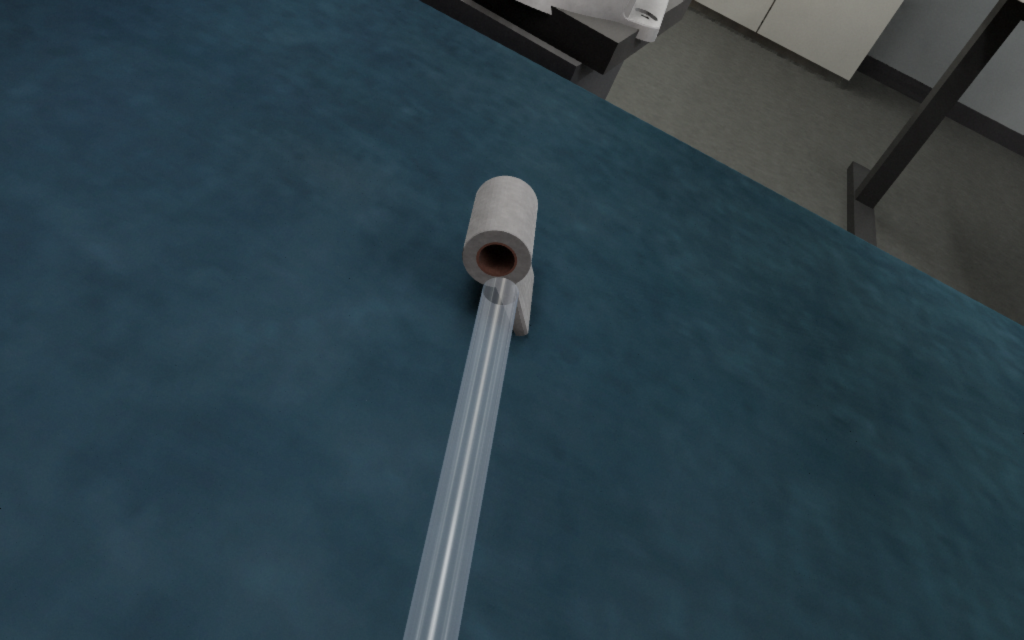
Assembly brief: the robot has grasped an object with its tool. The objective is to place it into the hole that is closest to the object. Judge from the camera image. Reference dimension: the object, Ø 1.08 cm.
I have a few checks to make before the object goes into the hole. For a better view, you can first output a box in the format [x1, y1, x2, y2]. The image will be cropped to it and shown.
[430, 250, 630, 450]
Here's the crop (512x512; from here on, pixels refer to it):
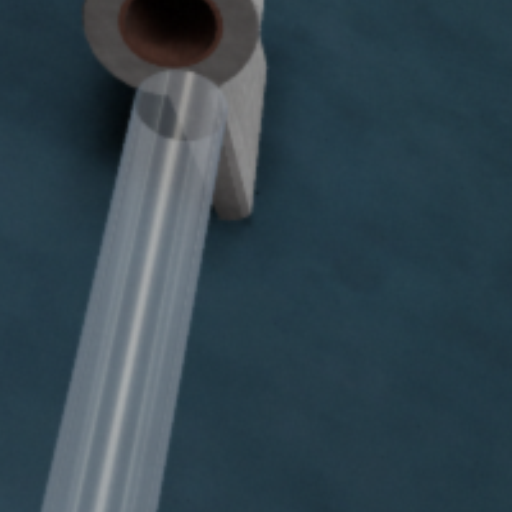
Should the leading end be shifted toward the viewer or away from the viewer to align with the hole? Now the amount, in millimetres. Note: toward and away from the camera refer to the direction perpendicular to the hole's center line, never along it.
2.8 mm away
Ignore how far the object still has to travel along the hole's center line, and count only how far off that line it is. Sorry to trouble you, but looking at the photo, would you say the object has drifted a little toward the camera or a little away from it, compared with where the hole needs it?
toward
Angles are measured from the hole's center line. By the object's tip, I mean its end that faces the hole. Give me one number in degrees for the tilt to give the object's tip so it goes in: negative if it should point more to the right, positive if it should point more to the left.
+2°
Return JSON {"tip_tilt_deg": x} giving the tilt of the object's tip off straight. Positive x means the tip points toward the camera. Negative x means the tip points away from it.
{"tip_tilt_deg": 5}
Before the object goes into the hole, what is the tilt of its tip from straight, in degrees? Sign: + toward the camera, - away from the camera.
+5°
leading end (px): (181, 106)
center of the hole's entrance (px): (170, 24)
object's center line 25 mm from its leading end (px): (150, 258)
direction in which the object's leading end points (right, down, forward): [0.12, -0.68, 0.72]
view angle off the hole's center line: 34°
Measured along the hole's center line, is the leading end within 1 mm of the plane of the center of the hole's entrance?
no
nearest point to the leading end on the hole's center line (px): (153, 120)
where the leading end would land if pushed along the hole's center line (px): (196, 10)
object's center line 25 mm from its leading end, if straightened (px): (159, 244)
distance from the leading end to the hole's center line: 4.0 mm
